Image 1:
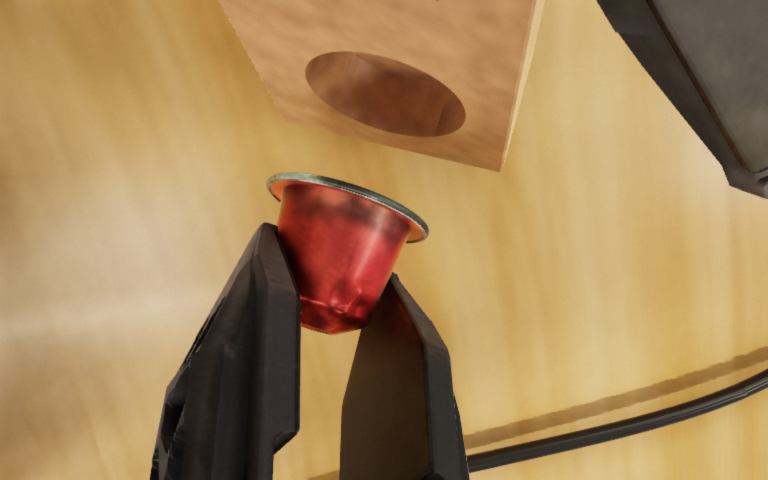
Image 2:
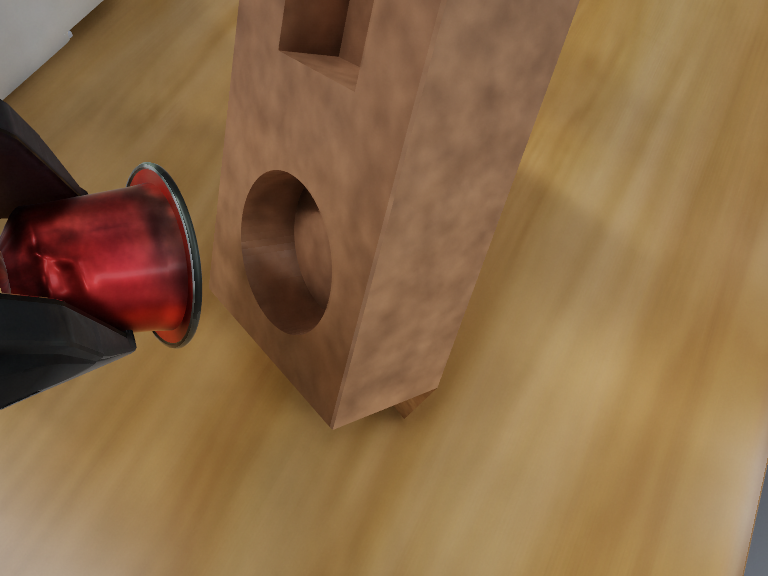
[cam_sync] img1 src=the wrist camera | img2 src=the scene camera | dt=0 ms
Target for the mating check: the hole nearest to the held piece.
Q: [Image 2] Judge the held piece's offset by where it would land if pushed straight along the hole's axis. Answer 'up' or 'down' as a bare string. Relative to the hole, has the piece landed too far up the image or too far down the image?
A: up
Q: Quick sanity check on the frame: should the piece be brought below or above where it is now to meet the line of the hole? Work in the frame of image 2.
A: Below
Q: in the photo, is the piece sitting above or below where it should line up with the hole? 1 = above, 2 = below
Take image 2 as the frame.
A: 1
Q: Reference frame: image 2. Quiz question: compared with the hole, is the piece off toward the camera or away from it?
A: Toward it
